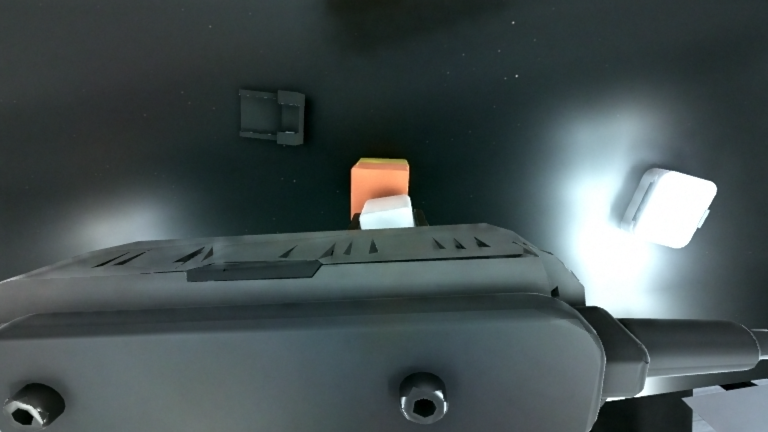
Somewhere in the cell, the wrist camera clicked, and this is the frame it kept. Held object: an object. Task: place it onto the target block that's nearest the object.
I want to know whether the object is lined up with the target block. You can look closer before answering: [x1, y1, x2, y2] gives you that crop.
[320, 140, 510, 330]
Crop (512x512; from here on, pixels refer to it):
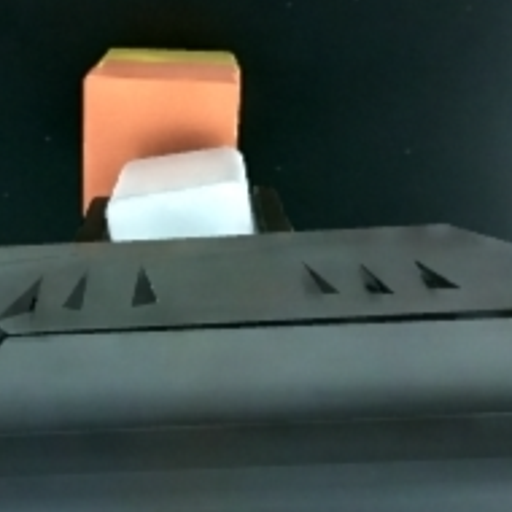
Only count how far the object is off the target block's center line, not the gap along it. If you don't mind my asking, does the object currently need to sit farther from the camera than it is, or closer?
closer
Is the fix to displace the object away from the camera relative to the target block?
No
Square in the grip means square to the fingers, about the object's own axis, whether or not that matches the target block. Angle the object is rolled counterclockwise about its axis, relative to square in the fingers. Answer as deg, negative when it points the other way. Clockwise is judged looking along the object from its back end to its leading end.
5
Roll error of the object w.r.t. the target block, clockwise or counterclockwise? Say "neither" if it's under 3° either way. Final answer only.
counterclockwise
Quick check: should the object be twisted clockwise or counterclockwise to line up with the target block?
clockwise
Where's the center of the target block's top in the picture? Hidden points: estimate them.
[159, 158]
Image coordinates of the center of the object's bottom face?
[191, 223]
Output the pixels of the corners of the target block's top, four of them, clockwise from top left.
[83, 74], [240, 80], [231, 237], [82, 232]
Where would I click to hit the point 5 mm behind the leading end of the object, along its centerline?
[190, 230]
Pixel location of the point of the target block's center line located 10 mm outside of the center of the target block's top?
[157, 169]
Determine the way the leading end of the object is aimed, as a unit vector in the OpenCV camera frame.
[0.04, -0.28, 0.96]
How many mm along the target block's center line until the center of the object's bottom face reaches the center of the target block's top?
Unclear when looking along the axis: probably 0 to 13 mm. A side view would help.
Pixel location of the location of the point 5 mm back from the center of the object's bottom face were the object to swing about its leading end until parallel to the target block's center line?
[191, 230]
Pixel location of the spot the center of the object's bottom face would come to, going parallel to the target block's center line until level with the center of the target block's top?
[190, 219]
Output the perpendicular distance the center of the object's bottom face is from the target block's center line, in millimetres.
15.7 mm
